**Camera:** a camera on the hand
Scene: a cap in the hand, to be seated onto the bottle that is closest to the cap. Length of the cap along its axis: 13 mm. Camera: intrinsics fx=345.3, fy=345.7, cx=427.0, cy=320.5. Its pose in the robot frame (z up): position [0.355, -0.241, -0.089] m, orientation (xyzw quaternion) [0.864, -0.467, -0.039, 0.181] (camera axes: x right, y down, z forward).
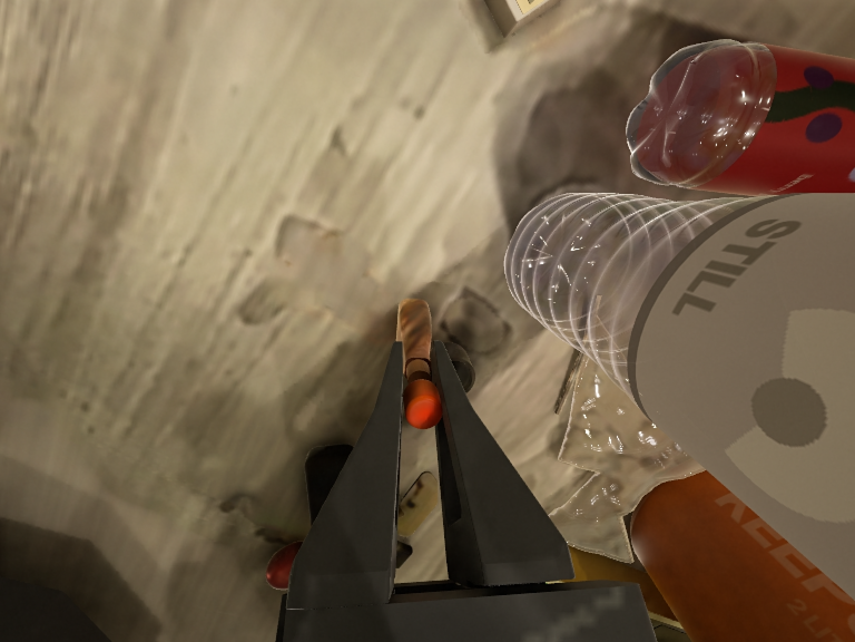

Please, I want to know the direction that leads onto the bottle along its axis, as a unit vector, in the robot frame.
[0.00, 0.00, -1.00]
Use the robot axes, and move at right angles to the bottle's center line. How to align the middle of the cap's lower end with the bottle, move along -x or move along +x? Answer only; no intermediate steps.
-x
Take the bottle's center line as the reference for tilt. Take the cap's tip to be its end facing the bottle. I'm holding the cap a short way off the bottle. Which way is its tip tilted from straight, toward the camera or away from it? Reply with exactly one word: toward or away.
away
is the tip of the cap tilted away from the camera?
yes
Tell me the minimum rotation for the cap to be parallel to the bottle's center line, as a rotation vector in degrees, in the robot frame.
[4, -5, 0]
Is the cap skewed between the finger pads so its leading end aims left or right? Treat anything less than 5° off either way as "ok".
ok
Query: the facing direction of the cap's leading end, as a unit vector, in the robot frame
[-0.09, -0.06, -0.99]
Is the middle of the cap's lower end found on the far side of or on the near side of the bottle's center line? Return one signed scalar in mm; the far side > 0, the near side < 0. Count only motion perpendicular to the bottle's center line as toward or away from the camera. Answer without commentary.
-1.8
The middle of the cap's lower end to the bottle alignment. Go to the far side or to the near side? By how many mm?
Far side, 1.8 mm
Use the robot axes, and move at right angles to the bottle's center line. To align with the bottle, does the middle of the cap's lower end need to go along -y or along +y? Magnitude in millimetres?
-y, 1.5 mm
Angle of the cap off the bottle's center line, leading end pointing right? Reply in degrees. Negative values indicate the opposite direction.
-0.9
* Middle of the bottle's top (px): x=419, y=381
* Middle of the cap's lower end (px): x=420, y=394
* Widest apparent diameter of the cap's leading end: 36 px
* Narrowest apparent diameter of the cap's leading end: 33 px
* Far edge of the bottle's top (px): x=421, y=391
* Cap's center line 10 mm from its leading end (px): x=423, y=408
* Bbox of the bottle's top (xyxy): [407, 370, 431, 391]
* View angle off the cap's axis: 26.6°
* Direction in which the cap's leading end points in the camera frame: [-0.10, -0.24, 0.96]
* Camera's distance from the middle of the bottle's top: 13.5 cm
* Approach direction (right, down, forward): [-0.10, -0.35, 0.93]
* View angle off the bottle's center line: 30.8°
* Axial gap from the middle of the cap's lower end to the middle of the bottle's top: 12.1 mm
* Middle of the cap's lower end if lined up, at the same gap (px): x=422, y=398
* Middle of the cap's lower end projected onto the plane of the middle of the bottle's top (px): x=418, y=377
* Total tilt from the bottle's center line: 6.4°
